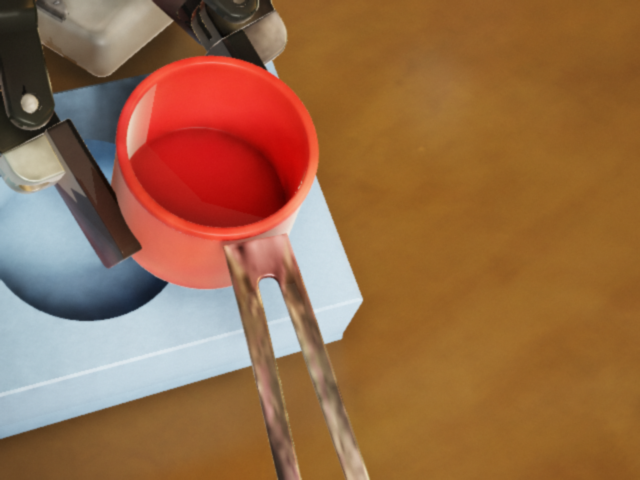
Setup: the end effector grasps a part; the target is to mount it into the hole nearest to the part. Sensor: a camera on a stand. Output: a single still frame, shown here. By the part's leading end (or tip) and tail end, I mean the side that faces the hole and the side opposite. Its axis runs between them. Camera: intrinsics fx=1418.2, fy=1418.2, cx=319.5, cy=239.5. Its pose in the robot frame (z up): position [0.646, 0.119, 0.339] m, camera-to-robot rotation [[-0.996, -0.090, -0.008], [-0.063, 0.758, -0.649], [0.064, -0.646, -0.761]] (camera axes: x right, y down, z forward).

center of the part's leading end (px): [201, 205]
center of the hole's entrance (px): [86, 227]
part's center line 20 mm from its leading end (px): [210, 172]
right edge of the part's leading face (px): [291, 223]
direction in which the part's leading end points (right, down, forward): [-0.19, 0.40, 0.90]
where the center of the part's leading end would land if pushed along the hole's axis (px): [195, 226]
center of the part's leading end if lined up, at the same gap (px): [88, 206]
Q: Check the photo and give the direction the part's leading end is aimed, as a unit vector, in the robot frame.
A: [0.15, -0.27, -0.95]
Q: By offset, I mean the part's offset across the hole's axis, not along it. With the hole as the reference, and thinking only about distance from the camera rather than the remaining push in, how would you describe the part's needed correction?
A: Closer to the camera
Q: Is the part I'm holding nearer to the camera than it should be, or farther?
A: It's farther than it should be.
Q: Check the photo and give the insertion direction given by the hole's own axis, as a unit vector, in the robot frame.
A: [0.16, -0.26, -0.95]
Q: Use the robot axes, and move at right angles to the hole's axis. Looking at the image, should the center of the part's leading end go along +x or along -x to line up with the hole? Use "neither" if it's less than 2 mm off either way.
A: +x
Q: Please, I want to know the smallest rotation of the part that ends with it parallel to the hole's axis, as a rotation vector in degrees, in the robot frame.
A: [1, 0, 0]
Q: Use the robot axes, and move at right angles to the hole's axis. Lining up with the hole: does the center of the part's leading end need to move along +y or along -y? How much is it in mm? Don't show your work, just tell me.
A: 6.6 mm +y
